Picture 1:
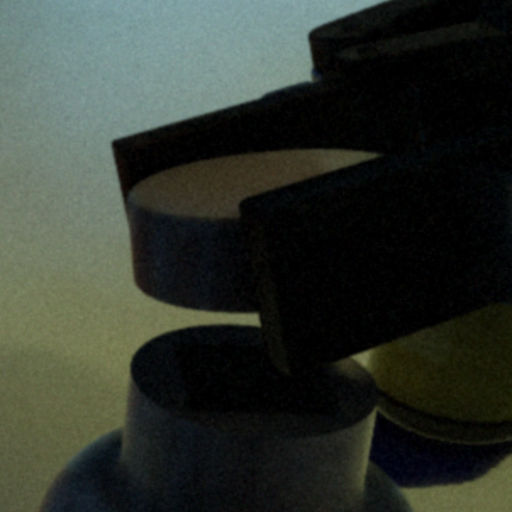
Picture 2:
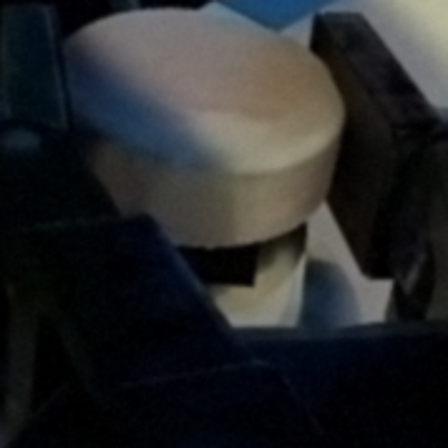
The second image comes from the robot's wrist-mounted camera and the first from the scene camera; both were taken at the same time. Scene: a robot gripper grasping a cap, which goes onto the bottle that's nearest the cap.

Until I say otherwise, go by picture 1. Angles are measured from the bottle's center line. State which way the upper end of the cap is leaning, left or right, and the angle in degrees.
Left, 12 degrees
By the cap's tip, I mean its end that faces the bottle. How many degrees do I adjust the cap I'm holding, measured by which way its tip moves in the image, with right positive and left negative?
-12°
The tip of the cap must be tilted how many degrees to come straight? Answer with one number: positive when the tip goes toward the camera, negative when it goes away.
-5°
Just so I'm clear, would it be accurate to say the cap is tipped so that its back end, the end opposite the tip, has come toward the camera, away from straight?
No
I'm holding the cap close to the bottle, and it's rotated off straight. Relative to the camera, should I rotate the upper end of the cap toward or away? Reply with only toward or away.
toward
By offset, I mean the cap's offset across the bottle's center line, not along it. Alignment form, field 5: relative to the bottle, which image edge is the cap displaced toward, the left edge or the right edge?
Right edge
